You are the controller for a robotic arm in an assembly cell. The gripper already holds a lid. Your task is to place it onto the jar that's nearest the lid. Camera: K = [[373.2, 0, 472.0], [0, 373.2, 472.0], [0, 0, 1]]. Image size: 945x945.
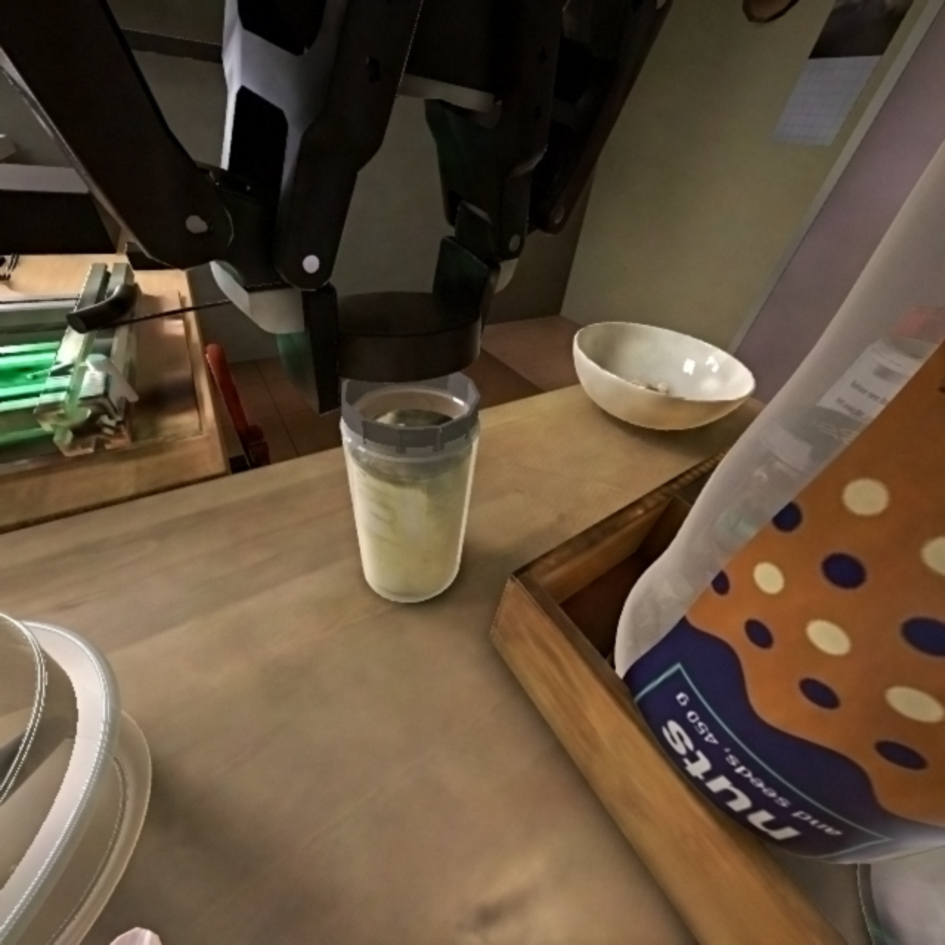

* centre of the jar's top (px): (412, 389)
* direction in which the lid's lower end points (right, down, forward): [-0.03, 0.79, 0.62]
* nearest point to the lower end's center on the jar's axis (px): (412, 359)

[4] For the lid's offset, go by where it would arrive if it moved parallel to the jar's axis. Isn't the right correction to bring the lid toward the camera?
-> Yes

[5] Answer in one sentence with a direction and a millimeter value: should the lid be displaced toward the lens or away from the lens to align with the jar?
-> It should be displaced 5 mm toward the lens.

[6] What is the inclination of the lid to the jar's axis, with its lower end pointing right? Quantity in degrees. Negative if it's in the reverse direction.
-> 4

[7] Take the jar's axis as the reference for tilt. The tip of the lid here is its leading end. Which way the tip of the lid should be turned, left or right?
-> It should be turned to the left.

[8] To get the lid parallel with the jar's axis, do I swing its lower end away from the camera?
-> yes

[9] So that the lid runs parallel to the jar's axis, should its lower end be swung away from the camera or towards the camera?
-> away

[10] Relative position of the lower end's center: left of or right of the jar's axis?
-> left

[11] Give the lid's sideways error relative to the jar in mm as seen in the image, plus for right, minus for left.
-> -4 mm
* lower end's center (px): (399, 351)
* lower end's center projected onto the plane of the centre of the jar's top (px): (400, 382)
